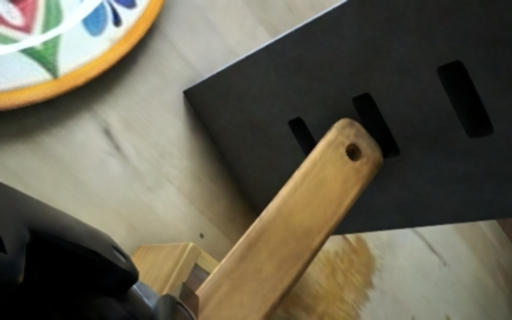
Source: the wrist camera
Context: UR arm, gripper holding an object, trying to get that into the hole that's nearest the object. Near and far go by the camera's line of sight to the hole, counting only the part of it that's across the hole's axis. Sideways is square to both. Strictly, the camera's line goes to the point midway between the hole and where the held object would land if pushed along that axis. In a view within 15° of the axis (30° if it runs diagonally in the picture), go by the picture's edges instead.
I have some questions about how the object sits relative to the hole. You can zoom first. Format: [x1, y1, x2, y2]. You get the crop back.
[200, 30, 460, 290]
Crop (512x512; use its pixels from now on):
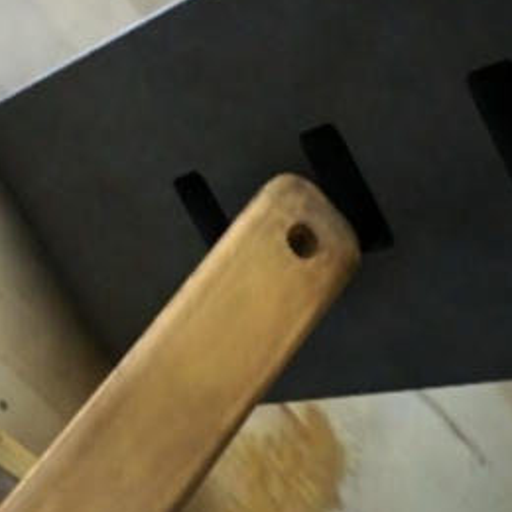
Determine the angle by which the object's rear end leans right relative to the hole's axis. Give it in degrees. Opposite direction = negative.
+4
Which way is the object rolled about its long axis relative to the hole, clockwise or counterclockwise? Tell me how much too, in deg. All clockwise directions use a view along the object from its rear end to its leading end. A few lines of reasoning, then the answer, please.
Across its leading end, its midline runs from (293, 176) to (354, 241)
Matched to the hole, that would run from (302, 171) to (345, 245)
So it's rolled about 15° counterclockwise
Final answer: Counterclockwise, 15 deg
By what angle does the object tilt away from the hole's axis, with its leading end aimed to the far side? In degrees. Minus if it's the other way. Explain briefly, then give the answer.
If it were straight, the object would be seen about 41° from end-on
It's seen about 41° from end-on
Its rear end leans 41 - 41 = 0°
Final answer: 0
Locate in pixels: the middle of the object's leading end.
(324, 209)
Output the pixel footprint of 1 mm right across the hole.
4.4
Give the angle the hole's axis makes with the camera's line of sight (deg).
40 deg
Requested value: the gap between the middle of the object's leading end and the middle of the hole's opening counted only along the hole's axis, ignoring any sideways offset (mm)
9.3 mm
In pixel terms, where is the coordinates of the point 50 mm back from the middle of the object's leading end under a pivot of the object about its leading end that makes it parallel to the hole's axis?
(200, 332)
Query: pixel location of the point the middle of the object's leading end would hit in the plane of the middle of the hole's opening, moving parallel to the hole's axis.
(343, 189)
